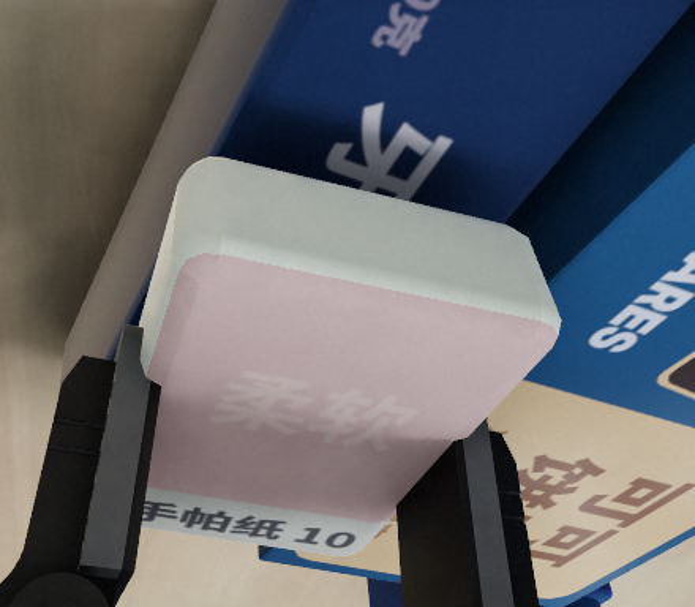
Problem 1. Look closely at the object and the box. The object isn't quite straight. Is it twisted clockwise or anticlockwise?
anticlockwise
